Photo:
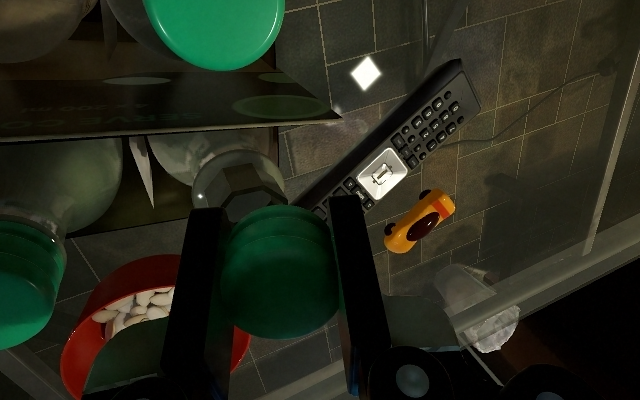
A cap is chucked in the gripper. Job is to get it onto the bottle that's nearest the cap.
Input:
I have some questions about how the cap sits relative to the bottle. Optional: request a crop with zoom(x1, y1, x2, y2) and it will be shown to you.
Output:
zoom(170, 170, 350, 350)
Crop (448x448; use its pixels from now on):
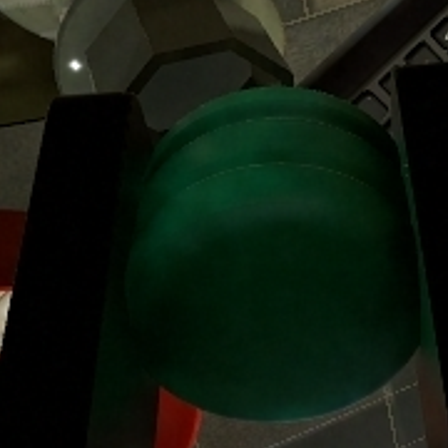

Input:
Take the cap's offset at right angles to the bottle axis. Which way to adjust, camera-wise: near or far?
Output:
Near.

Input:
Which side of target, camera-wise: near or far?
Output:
Far.

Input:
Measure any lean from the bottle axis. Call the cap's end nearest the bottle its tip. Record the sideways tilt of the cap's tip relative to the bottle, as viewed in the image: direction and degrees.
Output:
Right, 15°

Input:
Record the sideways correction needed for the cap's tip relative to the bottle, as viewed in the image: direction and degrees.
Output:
Left, 15°

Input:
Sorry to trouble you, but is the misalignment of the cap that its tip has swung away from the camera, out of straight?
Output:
Yes

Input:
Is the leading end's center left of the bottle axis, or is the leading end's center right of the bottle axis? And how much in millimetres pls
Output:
Right, 3.4 mm
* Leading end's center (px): (277, 198)
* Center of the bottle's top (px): (206, 127)
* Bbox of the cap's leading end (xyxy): [140, 83, 410, 298]
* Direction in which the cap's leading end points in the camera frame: [-0.10, -0.50, 0.86]

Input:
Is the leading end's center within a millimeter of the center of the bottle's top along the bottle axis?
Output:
No
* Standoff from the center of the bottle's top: 10.9 mm
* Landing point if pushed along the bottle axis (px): (247, 137)
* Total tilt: 16°
